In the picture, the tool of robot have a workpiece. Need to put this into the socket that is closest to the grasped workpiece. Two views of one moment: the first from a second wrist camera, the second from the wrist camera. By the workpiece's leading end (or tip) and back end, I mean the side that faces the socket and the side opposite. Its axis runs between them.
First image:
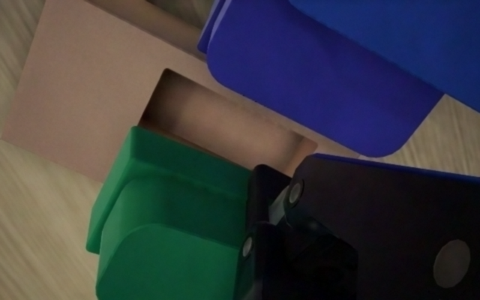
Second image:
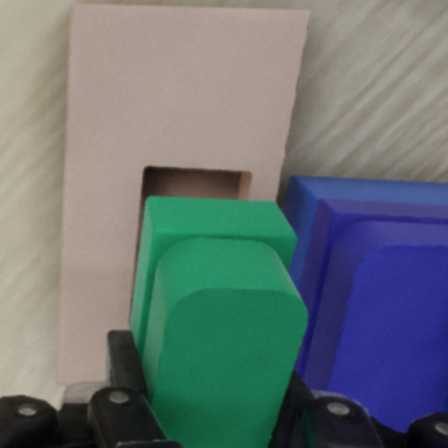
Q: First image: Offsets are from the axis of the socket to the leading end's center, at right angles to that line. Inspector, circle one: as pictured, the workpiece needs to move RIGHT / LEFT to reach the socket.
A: Right
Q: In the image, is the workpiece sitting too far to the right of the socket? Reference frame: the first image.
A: No
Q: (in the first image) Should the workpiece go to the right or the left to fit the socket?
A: It should go to the right.
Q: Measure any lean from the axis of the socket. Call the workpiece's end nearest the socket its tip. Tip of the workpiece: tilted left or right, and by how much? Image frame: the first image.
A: Left by 11°
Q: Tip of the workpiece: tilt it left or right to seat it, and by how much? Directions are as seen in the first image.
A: Right by 11°
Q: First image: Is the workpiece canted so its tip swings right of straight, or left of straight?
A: Left
